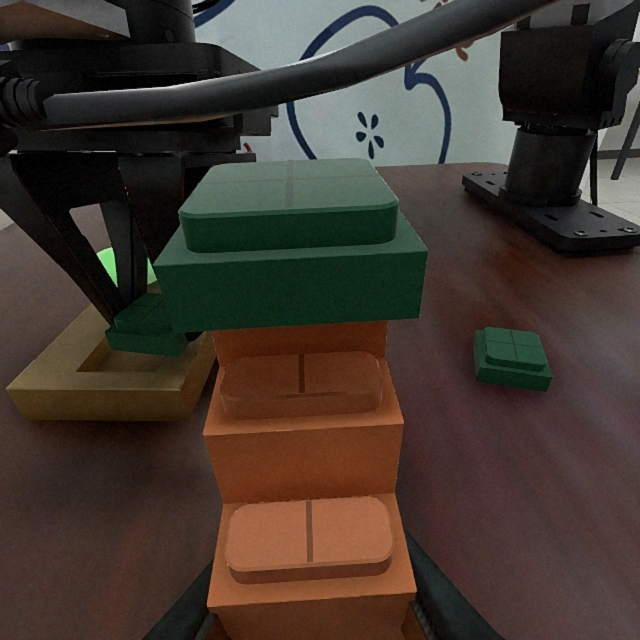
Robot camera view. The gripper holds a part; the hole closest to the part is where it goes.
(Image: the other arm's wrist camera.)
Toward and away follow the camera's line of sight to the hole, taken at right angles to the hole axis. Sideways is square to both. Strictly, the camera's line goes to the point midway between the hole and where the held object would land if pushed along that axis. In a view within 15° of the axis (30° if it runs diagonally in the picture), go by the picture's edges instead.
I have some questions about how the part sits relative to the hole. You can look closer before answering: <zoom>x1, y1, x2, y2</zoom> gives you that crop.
<zoom>40, 190, 310, 460</zoom>
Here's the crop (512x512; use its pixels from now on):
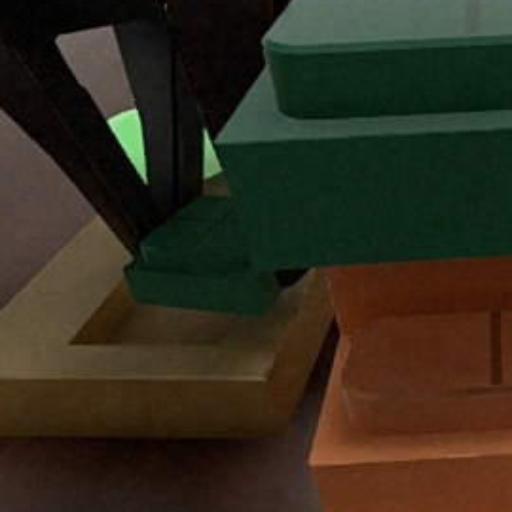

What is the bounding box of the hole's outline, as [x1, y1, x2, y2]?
[66, 256, 270, 346]

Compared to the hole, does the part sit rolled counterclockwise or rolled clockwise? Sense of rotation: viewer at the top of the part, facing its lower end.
clockwise

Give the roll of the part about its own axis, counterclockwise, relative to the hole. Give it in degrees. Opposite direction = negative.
-8.4

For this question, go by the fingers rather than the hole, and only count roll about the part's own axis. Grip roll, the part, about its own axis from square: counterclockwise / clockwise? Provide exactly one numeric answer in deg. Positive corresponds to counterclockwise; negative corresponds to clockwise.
-0.6

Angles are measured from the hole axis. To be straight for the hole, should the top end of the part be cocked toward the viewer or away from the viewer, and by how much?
Toward the viewer, 2.7°

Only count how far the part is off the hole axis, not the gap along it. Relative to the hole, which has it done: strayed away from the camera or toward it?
toward

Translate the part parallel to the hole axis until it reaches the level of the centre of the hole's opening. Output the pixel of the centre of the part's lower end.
(244, 308)

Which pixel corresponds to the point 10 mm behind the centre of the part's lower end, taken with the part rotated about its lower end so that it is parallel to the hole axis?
(222, 238)

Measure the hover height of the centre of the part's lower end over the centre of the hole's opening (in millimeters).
10.8

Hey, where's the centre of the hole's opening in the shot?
(176, 297)

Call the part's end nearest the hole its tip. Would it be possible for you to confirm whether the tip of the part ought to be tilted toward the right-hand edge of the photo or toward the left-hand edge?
It ought to be tilted toward the right-hand edge.

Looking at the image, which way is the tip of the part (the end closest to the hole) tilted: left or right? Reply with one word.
left

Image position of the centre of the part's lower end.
(233, 272)

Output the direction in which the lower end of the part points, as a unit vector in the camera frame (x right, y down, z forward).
[0.02, 0.86, 0.51]

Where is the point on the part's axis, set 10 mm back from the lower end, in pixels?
(223, 236)

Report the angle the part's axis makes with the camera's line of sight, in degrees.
60.4

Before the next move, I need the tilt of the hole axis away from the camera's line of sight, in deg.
57.2
